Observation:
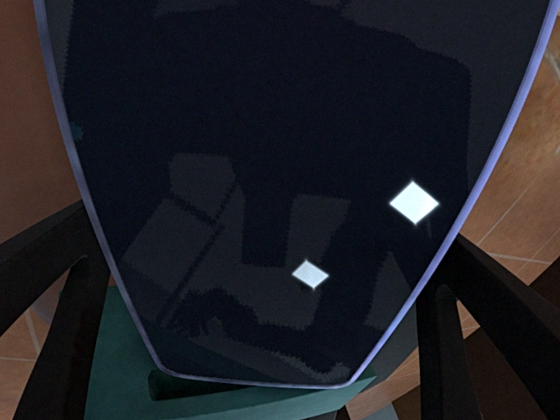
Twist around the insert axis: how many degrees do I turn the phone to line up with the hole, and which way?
18°, counterclockwise
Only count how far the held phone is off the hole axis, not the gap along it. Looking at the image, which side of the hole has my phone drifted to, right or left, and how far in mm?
Right, 4.8 mm
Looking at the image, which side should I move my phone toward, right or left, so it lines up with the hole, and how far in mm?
Left, 4.8 mm
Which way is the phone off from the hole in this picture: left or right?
right
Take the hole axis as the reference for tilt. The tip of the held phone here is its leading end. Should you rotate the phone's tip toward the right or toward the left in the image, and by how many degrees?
Toward the left, 5°
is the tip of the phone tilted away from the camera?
yes
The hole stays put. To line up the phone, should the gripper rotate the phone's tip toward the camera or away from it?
Rotate the tip 2° toward the camera.
